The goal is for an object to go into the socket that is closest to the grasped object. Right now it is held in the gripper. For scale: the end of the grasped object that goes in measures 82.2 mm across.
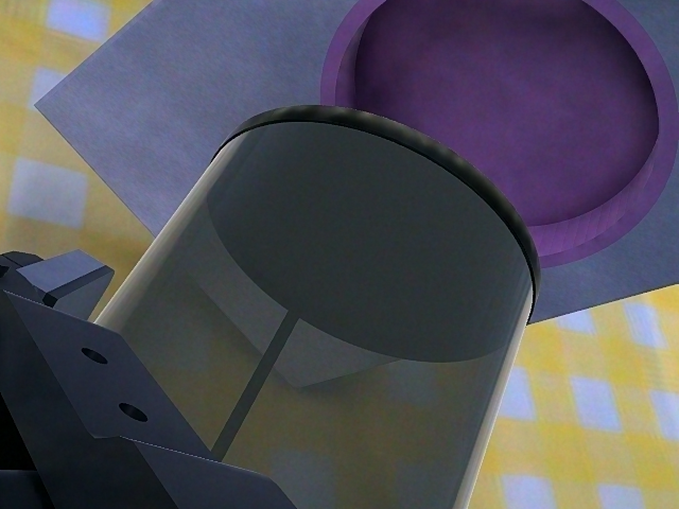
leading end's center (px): [368, 242]
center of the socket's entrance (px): [485, 131]
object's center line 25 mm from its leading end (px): [326, 324]
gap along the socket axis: 42.0 mm
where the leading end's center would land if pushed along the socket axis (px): [420, 149]
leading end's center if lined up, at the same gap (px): [440, 227]

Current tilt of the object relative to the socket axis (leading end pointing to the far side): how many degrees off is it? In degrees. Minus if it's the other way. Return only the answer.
-10

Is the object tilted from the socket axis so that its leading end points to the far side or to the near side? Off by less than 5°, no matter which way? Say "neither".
near side

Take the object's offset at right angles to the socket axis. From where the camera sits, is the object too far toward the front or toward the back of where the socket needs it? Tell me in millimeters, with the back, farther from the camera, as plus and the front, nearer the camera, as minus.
+14.4 mm

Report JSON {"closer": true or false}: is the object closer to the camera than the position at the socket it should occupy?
{"closer": false}
